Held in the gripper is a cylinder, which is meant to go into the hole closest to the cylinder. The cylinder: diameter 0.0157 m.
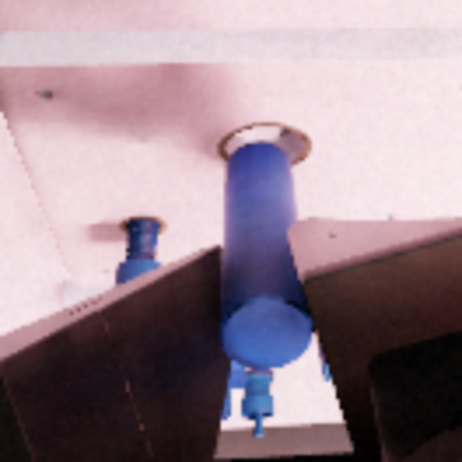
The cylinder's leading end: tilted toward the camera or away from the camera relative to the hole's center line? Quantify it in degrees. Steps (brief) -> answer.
If it were straight, the cylinder would be seen about 60° from end-on
It's seen about 33° from end-on
Its tail end leans 60 - 33 = 27° toward the camera, so its leading end points away from the camera
Answer: away, 27°

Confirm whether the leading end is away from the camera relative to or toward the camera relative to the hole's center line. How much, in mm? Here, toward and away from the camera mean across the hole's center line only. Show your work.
Leading end at [258, 169], hole at [265, 148]
Gap along the axis ≈ 5.4 mm
Pushed straight in, it lands at [257, 149]
Its miss has a component of 0.8 px away from the camera
Scale that way ≈ 2.24 px/mm
Offset = 0.8 / 2.24 = 0.4 mm
Answer: away, 0.4 mm

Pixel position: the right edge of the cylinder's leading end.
[292, 167]

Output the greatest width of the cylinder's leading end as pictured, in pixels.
68 px

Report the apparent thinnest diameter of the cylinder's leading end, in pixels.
58 px

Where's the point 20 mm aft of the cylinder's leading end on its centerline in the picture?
[261, 224]

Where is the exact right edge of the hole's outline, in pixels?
[304, 146]

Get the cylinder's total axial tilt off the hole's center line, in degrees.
27°
